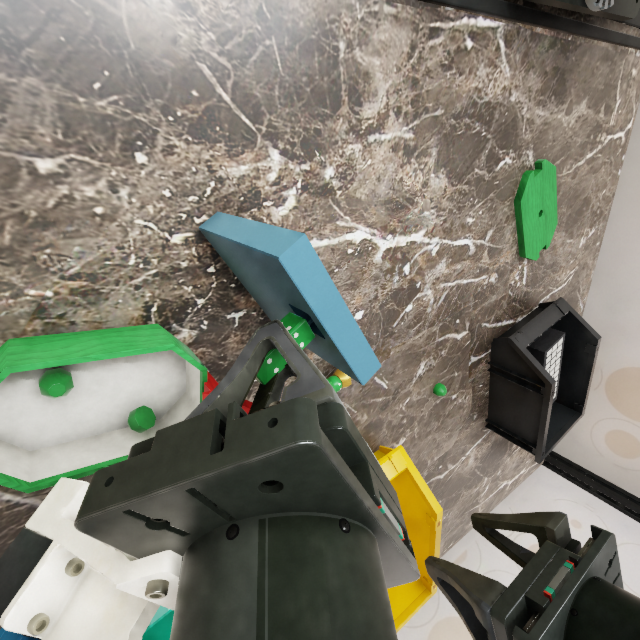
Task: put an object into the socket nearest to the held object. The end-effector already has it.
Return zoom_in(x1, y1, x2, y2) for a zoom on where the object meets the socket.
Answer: zoom_in(250, 270, 350, 370)
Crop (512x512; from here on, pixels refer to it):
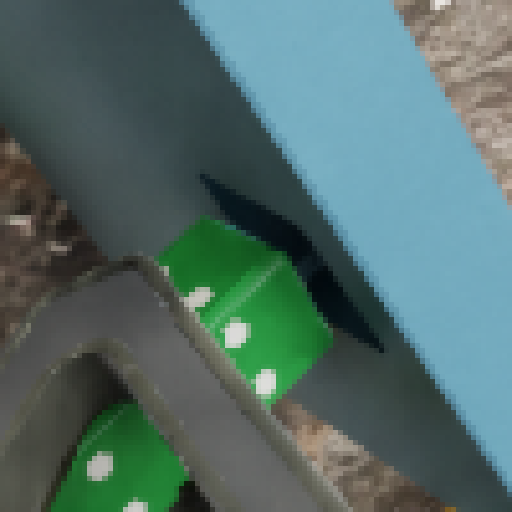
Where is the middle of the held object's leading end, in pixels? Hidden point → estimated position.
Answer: (271, 275)
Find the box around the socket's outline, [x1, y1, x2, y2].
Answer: [192, 168, 391, 359]
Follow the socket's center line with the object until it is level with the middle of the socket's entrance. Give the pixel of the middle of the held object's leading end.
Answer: (282, 264)
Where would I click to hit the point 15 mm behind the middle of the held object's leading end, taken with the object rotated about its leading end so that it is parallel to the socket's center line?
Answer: (164, 380)
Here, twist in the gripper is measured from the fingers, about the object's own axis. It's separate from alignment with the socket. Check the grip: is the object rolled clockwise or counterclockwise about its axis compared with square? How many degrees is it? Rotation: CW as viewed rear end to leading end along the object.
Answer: 1° clockwise
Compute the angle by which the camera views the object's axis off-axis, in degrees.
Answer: 72
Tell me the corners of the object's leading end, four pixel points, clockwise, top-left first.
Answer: (200, 207), (285, 245), (342, 344), (258, 303)
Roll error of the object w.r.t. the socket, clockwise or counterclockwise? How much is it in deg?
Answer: 1° clockwise
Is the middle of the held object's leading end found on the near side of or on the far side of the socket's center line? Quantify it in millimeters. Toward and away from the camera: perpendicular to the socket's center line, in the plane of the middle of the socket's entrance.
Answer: Hard to tell from this view: probably between 1 mm to the near side and 9 mm to the far side. I'd look again from closer, or from another side.
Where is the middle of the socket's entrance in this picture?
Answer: (290, 262)
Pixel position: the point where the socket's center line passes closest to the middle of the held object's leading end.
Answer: (279, 274)
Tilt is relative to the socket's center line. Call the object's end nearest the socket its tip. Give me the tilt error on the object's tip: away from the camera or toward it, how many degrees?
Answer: Away from the camera, 6°
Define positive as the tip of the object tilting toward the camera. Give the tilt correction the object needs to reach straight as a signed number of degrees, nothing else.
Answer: 6
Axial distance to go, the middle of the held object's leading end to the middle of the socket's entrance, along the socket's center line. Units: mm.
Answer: 2 mm
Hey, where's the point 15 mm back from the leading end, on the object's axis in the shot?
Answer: (165, 377)
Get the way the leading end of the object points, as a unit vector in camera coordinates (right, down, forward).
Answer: [0.67, -0.66, 0.34]
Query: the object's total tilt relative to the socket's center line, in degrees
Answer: 6
